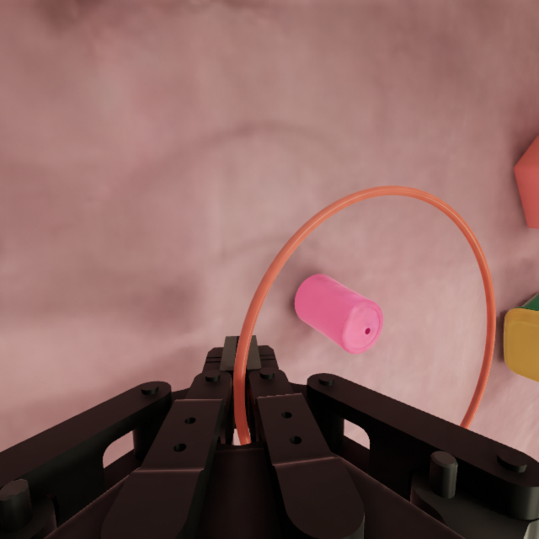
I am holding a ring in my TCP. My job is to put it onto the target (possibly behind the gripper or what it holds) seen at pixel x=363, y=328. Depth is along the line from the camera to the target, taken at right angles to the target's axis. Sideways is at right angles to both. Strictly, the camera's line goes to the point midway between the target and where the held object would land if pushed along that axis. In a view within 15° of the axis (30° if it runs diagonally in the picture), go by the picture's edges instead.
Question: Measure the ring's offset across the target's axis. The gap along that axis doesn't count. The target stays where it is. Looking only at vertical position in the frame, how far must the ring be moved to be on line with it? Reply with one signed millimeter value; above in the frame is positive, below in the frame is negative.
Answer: +6 mm

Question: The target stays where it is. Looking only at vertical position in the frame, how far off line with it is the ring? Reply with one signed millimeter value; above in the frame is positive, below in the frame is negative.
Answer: -6 mm

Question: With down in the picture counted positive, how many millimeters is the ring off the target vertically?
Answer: 6 mm

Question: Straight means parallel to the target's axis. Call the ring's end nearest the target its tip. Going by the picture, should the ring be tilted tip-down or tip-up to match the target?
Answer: tip-up

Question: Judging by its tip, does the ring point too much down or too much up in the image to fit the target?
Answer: down

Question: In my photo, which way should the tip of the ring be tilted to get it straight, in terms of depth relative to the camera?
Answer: Toward the camera
